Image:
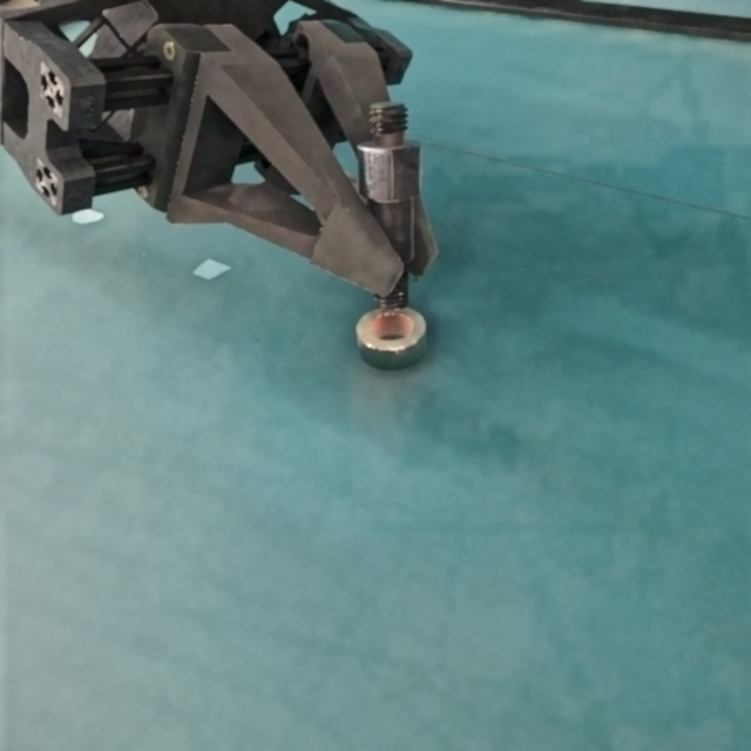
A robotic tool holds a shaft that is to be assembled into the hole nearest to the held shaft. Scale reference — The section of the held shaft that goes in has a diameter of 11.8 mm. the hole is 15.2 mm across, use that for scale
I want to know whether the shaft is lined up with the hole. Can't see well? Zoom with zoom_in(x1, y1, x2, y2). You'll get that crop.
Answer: zoom_in(250, 150, 480, 380)
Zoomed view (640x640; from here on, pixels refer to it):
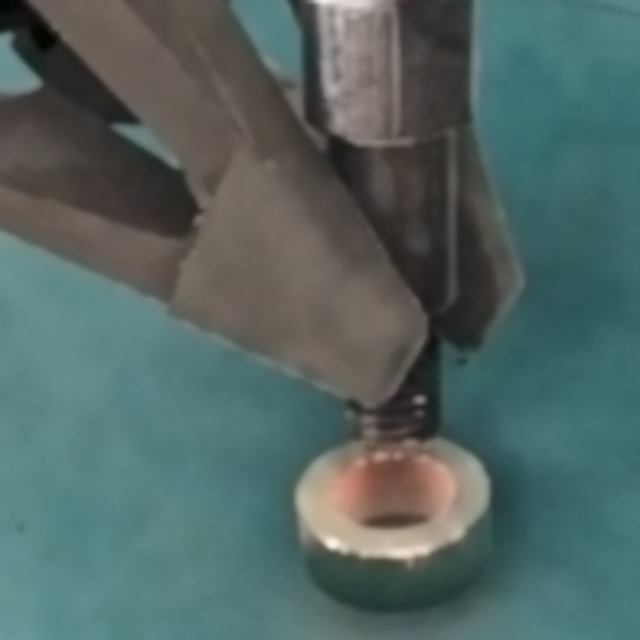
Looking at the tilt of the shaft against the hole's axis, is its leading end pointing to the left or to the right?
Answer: left
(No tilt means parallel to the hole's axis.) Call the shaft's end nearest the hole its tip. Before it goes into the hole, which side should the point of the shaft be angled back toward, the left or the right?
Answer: It should be angled back toward the right.
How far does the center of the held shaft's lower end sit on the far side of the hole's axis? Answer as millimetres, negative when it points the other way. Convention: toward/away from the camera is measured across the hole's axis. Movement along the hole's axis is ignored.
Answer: 0.2
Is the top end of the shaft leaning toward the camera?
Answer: No
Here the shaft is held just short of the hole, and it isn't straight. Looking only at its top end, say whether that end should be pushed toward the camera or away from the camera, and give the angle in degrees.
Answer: Toward the camera, 14°
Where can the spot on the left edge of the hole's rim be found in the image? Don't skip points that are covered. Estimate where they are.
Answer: (333,495)
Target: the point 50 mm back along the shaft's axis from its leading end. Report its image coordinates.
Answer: (385,28)
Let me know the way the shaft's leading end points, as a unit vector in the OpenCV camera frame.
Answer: [0.02, 0.87, 0.48]
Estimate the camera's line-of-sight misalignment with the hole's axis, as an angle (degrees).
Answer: 51°
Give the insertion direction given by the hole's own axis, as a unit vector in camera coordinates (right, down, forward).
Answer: [0.07, 0.73, 0.68]
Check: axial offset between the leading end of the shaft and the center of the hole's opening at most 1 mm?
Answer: no
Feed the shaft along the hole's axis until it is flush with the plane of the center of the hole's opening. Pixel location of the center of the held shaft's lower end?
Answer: (395,490)
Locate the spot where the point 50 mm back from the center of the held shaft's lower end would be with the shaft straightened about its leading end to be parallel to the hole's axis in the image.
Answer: (365,67)
